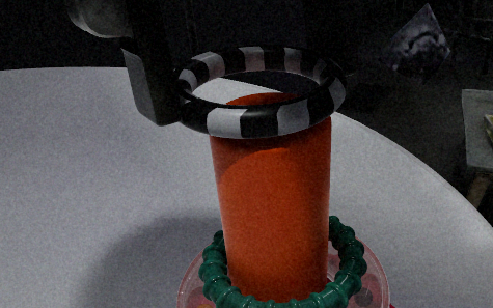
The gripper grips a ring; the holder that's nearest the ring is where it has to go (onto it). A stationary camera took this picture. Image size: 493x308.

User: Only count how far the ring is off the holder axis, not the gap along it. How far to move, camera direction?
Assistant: 8.2 mm toward the camera.
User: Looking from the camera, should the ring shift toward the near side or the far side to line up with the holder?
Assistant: Near side
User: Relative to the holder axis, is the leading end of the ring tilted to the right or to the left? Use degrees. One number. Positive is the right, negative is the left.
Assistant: 0
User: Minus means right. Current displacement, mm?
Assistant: 4.1 mm
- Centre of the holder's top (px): (270, 114)
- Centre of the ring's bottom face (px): (256, 99)
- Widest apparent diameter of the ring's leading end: 172 px
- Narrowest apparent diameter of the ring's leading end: 74 px
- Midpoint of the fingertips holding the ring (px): (259, 105)
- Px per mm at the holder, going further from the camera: 1.4
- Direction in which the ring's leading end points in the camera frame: [-0.01, 0.86, 0.52]
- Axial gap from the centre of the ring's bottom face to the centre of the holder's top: 1.5 mm
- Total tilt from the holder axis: 0 degrees
